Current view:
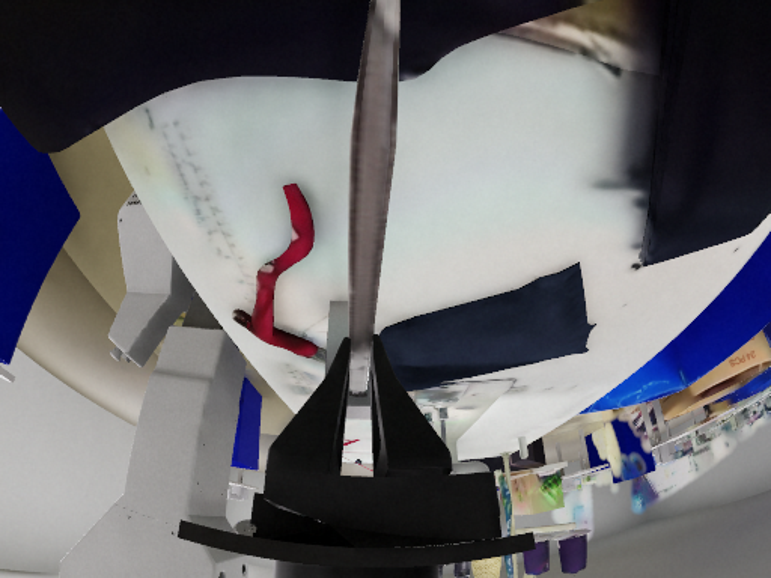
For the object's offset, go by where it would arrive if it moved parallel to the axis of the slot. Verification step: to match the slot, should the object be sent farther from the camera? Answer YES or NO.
YES
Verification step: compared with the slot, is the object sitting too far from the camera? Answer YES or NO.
NO
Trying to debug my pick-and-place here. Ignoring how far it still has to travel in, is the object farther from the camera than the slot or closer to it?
Closer
